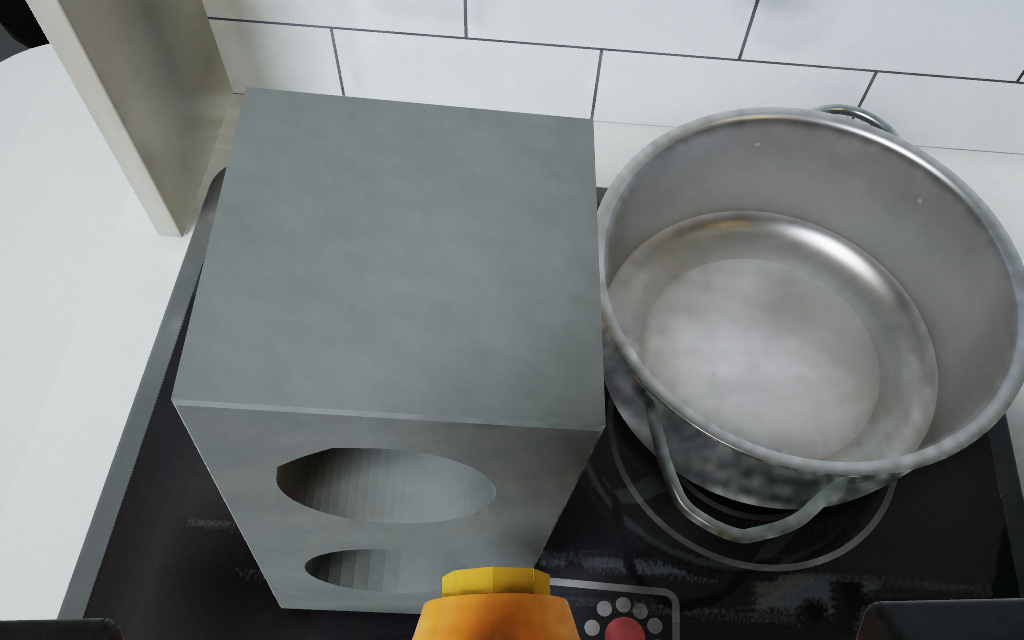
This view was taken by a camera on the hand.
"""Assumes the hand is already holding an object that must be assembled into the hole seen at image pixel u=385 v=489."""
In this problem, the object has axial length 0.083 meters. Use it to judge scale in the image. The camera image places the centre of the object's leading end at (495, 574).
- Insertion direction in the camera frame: [0.02, -0.86, 0.51]
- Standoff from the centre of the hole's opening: 12.8 mm
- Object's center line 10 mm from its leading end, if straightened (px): (494, 634)
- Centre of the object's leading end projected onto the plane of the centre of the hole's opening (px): (497, 504)
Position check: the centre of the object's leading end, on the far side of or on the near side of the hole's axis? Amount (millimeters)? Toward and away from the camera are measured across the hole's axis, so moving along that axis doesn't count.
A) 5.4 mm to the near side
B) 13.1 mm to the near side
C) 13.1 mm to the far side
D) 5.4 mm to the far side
D
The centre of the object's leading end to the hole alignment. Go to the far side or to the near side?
Near side
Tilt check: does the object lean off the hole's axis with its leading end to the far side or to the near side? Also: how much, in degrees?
4.8° to the near side
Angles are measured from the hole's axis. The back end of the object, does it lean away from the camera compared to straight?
Yes
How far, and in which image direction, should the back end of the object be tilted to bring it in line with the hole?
1.6° to the left
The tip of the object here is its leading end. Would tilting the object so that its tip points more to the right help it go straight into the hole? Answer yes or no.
yes
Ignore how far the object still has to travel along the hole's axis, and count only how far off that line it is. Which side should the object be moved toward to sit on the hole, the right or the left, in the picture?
left
